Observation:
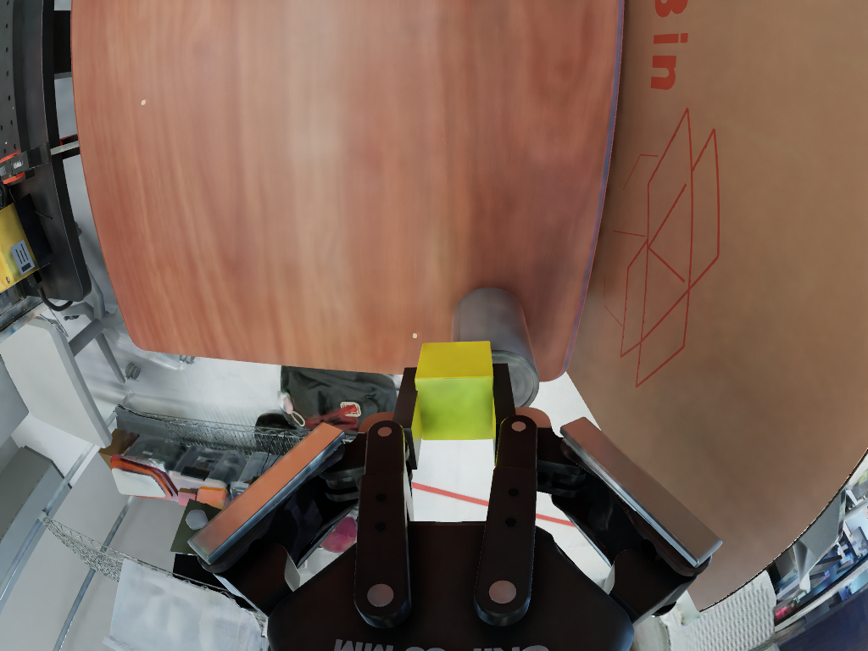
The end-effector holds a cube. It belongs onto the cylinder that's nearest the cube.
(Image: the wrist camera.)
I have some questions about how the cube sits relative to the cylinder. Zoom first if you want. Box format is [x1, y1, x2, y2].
[320, 250, 570, 500]
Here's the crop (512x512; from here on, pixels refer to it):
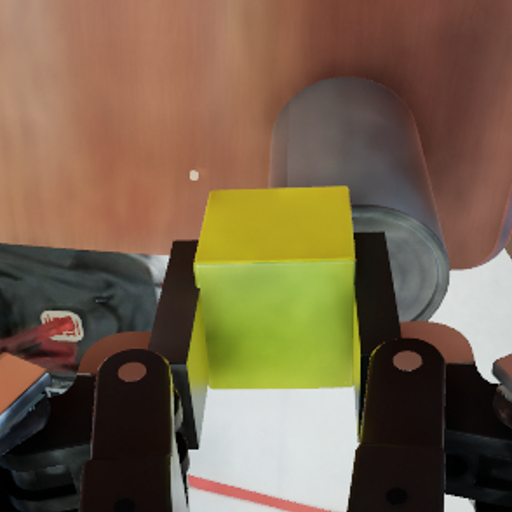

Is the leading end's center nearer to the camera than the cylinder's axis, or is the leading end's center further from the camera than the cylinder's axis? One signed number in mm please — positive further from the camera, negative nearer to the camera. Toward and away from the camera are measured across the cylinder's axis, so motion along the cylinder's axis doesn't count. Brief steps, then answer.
Leading end at (282, 249), cylinder at (356, 281)
Gap along the axis ≈ 5.2 mm
Pushed straight on, it lands at (282, 234)
Its miss has a component of 49.5 px nearer to the camera
Scale that way ≈ 3.46 px/mm
Offset = 49.5 / 3.46 = 14.3 mm
=> -14.3

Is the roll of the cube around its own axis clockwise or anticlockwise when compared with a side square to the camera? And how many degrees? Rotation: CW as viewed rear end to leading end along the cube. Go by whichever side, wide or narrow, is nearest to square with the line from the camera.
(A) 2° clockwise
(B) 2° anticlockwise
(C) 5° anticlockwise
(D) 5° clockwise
C

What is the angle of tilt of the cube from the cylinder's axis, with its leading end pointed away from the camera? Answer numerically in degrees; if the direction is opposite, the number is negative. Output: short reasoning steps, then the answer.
If it were straight, the cube would be seen about 38° from end-on
It's seen about 32° from end-on
Its rear end leans 38 - 32 = 6° nearer to the camera, so its leading end points further from the camera
=> 6
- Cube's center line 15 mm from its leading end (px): (280, 288)
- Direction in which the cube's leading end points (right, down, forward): [0.08, -0.43, 0.90]
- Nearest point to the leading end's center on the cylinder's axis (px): (357, 296)
